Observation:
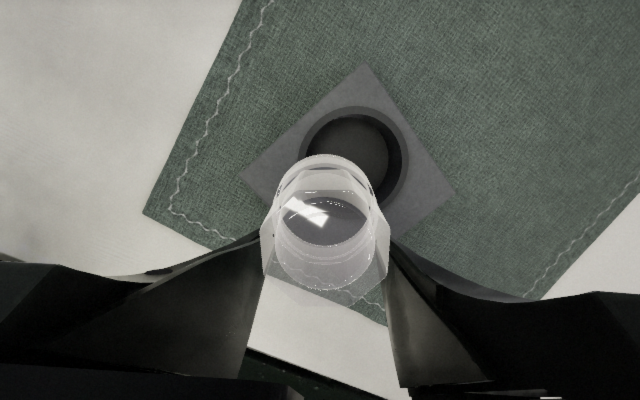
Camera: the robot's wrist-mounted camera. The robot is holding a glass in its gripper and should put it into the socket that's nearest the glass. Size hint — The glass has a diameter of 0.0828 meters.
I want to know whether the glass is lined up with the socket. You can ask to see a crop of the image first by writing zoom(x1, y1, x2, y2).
zoom(200, 100, 490, 390)
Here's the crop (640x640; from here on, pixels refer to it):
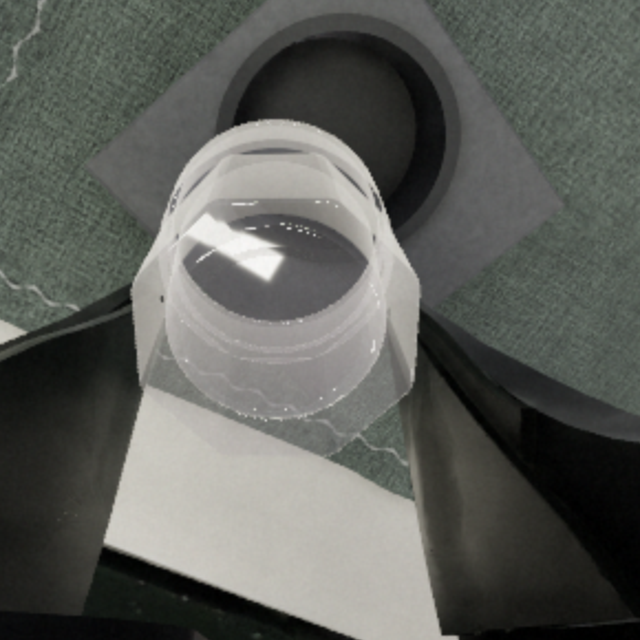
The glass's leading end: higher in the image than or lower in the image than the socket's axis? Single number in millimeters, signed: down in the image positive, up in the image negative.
30.8
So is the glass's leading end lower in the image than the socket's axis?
Yes
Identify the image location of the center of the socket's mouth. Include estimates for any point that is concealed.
(339, 146)
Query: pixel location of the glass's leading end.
(275, 228)
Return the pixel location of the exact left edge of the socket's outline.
(230, 147)
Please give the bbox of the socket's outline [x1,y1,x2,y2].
[231, 31, 445, 249]
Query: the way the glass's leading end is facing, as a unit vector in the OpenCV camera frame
[0.02, -0.26, 0.97]
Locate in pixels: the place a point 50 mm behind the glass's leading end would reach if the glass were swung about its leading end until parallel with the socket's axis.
(291, 275)
